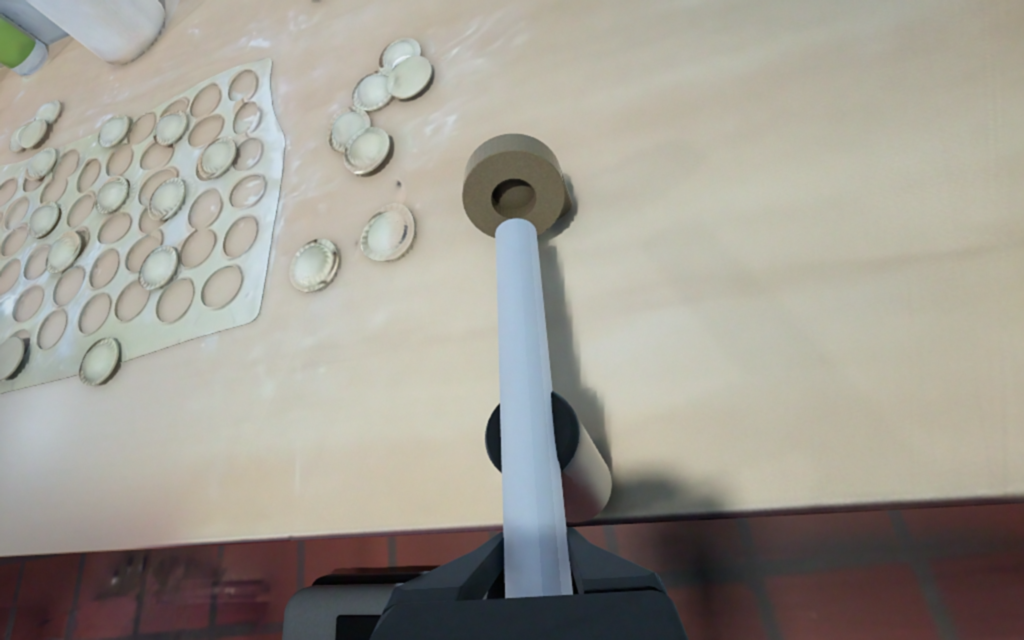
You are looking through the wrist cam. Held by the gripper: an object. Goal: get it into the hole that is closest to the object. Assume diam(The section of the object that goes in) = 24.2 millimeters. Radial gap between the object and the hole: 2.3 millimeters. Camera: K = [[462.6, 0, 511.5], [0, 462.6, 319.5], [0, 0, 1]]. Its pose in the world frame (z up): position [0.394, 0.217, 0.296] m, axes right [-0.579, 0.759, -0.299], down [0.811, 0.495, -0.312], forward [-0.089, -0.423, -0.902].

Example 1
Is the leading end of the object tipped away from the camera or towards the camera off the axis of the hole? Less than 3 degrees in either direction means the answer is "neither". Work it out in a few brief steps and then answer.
If it were straight, the object would be seen about 35° from end-on
It's seen about 44° from end-on
Its back end leans 44 - 35 = 9° away from the camera, so its leading end points towards the camera
Answer: towards
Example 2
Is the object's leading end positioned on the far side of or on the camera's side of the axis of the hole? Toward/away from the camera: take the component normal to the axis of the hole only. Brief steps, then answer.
Leading end at (515, 233), hole at (513, 199)
Gap along the axis ≈ 33.4 mm
Pushed straight in, it lands at (514, 203)
Its miss has a component of 3.9 px away from the camera
Scale that way ≈ 1.38 px/mm
Offset = 3.9 / 1.38 = 2.8 mm
Answer: far side
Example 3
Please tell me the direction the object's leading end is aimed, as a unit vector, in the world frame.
[-0.69, -0.68, -0.26]
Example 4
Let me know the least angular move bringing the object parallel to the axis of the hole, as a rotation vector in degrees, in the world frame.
[6, -7, 2]
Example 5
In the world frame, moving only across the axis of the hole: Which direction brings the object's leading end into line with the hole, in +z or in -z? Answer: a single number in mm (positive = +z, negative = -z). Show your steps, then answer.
Move right ≈ -0.2 mm, along [-0.62, 0.74, -0.27]
Move away from the camera ≈ -2.8 mm, along [0.48, 0.08, -0.88]
z: -0.2 × -0.27 + -2.8 × -0.88 = 2.5 mm
Answer: 2.5
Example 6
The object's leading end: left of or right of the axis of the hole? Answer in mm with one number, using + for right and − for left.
0.2
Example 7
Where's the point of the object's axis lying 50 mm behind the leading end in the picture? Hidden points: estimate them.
(520, 300)
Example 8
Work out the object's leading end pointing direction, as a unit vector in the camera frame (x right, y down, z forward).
[-0.04, -0.81, 0.58]
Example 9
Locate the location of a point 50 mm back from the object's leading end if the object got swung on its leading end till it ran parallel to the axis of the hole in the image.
(518, 290)
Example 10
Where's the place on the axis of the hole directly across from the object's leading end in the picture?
(515, 229)
